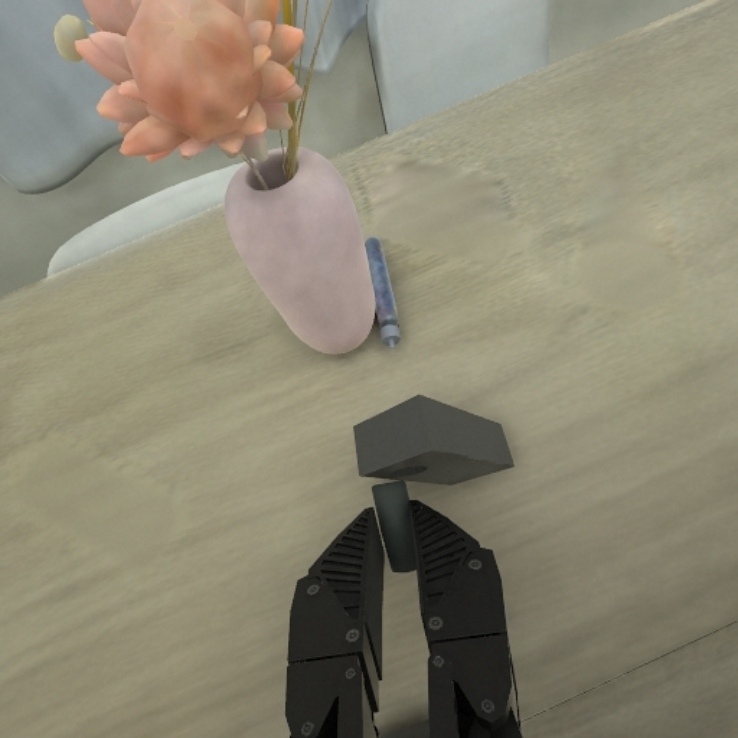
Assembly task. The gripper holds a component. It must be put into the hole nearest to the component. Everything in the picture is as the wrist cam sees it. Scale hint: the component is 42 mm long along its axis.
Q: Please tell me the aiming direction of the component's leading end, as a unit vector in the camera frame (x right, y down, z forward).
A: [-0.17, -0.94, 0.30]
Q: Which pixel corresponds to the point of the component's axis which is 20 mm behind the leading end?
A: [395, 523]
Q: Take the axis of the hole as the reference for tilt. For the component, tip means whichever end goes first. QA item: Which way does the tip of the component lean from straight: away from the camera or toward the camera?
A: The tip leans 11° toward the camera.
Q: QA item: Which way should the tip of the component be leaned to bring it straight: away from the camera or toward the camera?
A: The tip should be leaned 11° away from the camera.
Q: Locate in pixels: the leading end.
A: [388, 482]
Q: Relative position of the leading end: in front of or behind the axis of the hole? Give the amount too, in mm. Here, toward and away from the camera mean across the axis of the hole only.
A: Unclear from this view: somewhere between 0.0 mm and 14.0 mm behind. I'd look again from closer, or from another side.
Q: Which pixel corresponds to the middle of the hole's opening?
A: [408, 471]
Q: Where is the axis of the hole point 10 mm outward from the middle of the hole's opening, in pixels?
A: [412, 491]
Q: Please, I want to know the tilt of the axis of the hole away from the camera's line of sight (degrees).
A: 78 degrees
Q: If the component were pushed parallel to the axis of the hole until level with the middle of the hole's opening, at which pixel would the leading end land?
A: [387, 476]
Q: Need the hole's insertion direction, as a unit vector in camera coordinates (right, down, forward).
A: [-0.13, -0.87, 0.48]
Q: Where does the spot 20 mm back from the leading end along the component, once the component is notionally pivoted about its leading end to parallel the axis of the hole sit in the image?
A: [394, 523]
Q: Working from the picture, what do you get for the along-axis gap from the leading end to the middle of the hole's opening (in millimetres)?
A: 3.2 mm
